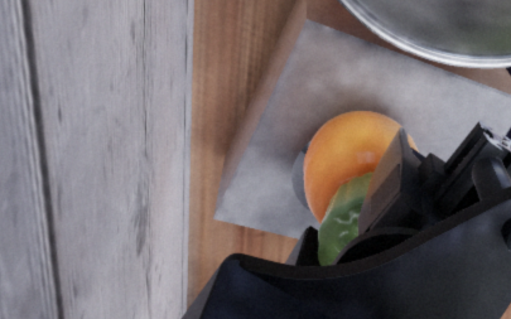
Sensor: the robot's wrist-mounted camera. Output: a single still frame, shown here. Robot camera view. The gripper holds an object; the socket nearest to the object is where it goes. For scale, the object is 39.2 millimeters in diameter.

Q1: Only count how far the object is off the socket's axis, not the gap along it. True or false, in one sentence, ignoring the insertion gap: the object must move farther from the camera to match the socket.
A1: True, it must move farther from the camera.

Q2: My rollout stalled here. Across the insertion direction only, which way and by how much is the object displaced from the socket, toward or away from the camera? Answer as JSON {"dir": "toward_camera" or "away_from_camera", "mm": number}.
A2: {"dir": "toward_camera", "mm": 9.4}

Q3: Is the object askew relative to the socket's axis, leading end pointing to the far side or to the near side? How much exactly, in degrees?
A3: Far side, 8°

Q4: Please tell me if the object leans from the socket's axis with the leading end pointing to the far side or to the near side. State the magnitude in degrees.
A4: Far side, 8°

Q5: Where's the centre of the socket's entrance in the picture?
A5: [353, 175]

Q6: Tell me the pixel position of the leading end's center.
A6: [359, 156]

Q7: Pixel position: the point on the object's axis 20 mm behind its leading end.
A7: [366, 191]

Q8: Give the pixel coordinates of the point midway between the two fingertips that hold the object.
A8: [368, 202]

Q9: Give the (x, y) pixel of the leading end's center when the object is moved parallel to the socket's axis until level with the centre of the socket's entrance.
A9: [359, 153]

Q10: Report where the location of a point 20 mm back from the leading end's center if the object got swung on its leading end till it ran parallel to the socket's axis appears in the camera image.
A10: [366, 198]
